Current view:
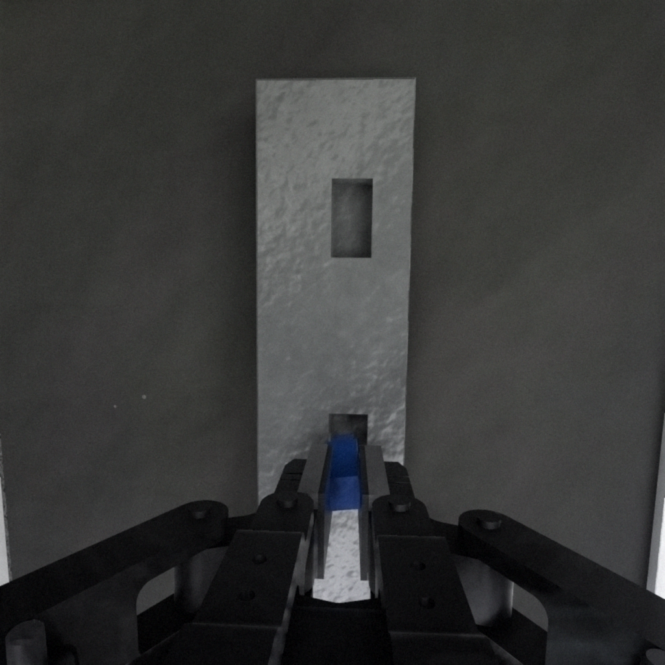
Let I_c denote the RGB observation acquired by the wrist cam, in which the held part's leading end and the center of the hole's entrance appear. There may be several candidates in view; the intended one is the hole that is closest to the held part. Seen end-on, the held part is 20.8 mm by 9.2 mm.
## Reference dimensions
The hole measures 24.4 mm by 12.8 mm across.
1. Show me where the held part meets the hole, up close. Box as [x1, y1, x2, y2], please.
[240, 380, 410, 550]
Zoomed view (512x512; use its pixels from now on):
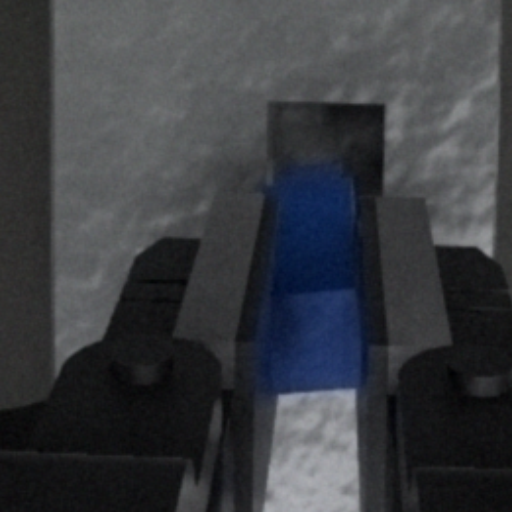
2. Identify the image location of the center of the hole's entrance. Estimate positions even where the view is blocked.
(324, 210)
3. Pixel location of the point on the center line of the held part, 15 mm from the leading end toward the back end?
(316, 298)
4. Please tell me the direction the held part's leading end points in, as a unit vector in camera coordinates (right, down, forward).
[0.05, -0.10, 0.99]
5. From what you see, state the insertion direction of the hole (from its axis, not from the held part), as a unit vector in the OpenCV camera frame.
[0.06, -0.11, 0.99]
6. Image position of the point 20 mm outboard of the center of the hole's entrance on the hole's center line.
(317, 282)
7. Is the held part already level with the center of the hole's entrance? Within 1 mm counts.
yes
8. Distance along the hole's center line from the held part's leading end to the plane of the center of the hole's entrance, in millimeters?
1 mm
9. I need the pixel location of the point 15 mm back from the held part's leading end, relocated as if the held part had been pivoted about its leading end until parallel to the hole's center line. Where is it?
(314, 299)
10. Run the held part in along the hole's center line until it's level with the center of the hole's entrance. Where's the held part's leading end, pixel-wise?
(320, 242)
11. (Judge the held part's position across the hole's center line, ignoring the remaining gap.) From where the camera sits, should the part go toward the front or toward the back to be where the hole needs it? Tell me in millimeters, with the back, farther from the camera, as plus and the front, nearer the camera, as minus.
-4 mm
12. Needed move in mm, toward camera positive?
4 mm
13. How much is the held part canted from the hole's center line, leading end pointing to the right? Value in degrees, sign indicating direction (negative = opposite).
-1
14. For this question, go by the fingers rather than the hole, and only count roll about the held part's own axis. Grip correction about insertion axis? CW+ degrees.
+7°
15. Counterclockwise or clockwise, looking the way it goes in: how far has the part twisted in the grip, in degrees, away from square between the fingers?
counterclockwise, 7 degrees
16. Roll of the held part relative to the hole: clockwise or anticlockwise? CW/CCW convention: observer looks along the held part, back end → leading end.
anticlockwise
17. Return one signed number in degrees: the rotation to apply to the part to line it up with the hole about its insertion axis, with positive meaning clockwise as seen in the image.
7
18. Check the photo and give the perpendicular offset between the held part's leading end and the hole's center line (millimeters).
4 mm
